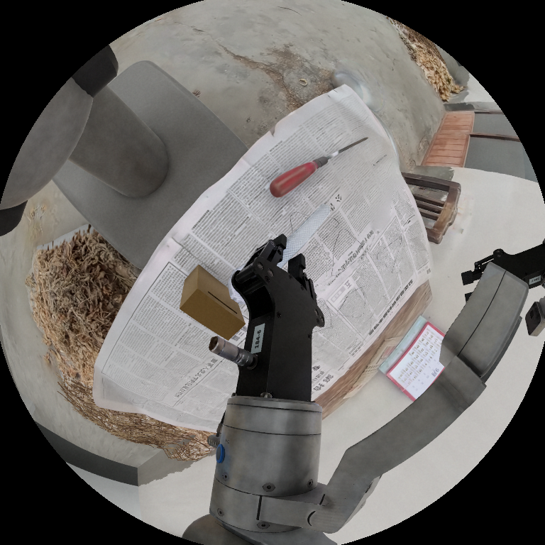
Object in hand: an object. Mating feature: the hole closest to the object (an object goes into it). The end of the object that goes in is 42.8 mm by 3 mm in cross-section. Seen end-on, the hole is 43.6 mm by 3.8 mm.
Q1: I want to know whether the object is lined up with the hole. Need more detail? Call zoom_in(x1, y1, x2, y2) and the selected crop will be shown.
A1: zoom_in(210, 210, 370, 370)
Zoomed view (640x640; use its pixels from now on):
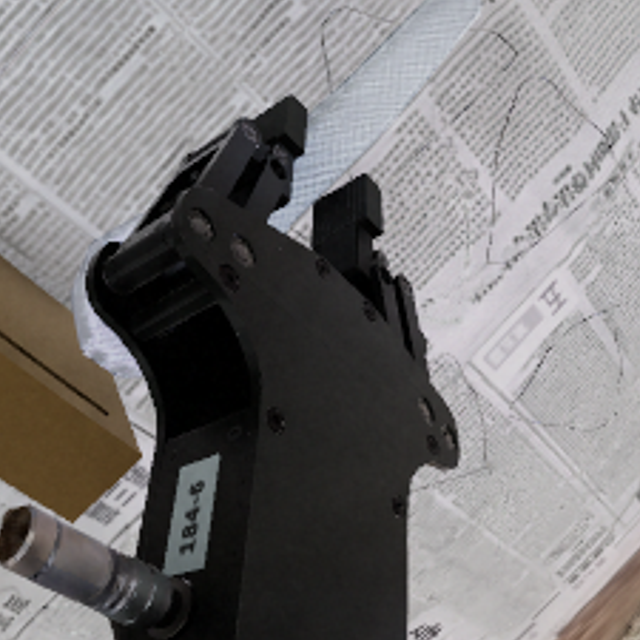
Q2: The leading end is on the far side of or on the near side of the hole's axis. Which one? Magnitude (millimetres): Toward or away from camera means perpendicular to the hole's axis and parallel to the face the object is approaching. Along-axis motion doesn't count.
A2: Hard to tell from this view: somewhere between 2 mm to the far side and 14 mm to the far side. I'd look again from closer, or from another side.
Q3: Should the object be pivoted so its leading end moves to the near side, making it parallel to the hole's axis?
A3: Yes
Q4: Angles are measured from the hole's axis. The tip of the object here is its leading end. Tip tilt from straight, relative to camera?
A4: 6° away from the camera.
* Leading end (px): [99, 364]
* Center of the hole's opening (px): [52, 373]
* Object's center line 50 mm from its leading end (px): [225, 238]
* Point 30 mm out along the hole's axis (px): [127, 296]
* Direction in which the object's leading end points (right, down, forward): [-0.71, 0.70, 0.12]
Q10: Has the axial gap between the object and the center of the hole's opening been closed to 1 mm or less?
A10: No
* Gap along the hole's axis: 9 mm
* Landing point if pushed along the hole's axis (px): [76, 387]
